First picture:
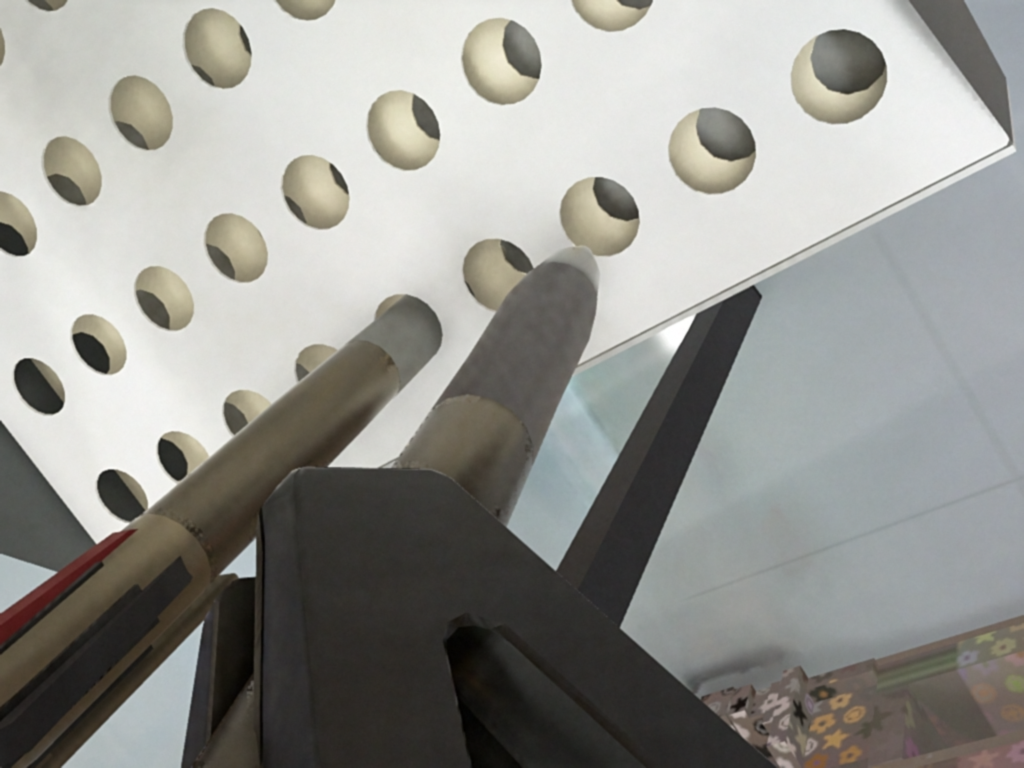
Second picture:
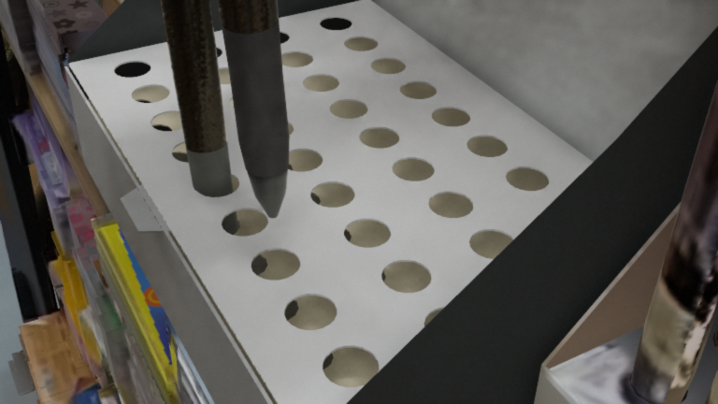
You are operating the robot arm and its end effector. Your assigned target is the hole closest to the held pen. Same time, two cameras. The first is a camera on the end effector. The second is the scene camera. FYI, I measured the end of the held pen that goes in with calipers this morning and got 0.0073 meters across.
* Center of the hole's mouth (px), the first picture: [599, 217]
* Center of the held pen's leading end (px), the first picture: [583, 254]
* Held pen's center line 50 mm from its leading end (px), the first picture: [476, 446]
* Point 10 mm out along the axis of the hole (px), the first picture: [578, 239]
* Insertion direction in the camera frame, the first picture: [0.33, -0.41, 0.85]
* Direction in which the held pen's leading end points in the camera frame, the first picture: [0.25, -0.45, 0.86]
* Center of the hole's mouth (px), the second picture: [275, 263]
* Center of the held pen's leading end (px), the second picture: [272, 214]
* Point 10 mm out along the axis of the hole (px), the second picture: [274, 231]
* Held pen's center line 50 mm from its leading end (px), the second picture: [250, 19]
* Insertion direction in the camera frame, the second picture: [-0.02, 0.80, 0.59]
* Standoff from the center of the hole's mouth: 16.9 mm
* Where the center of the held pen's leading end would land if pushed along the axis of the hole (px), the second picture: [276, 271]
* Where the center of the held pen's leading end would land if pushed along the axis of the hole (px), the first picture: [616, 215]
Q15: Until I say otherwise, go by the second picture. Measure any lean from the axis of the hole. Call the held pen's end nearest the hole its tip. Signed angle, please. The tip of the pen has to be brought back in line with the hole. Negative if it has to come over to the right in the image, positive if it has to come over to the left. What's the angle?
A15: 2.7°
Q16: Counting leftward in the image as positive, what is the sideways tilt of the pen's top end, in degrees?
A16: 2.7°
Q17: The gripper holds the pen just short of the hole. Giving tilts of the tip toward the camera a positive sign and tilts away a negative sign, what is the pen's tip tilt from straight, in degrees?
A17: -4.6°
